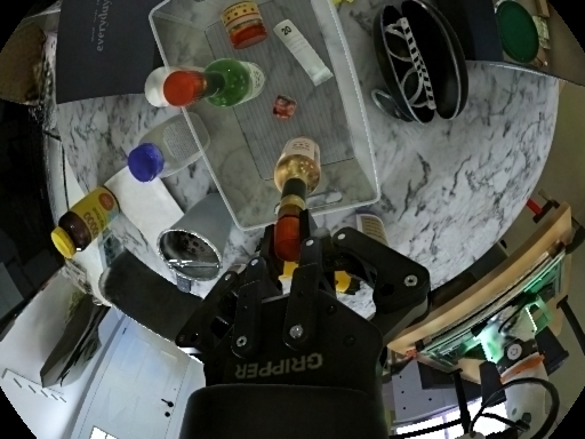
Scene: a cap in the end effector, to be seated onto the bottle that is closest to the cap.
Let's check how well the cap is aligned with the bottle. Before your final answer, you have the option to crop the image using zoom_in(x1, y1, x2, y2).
zoom_in(230, 170, 350, 290)
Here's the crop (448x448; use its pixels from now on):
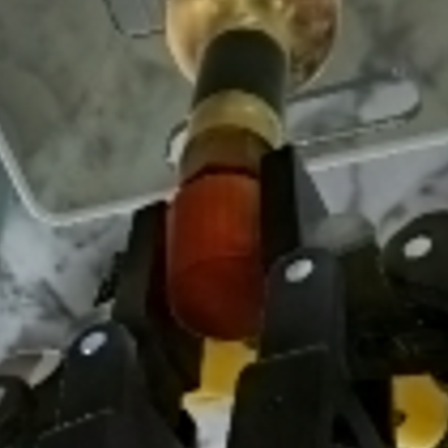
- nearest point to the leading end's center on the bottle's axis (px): (225, 208)
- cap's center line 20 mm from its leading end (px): (225, 291)
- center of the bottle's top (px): (226, 202)
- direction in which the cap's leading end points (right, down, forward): [0.01, -0.59, 0.81]
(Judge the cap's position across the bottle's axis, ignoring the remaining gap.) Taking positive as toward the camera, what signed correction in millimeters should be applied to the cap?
+2.8 mm
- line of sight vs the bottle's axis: 35.7°
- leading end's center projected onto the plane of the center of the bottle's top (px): (227, 214)
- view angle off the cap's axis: 38.8°
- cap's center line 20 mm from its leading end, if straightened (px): (217, 287)
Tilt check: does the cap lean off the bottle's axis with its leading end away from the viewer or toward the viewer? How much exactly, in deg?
toward, 1.7°
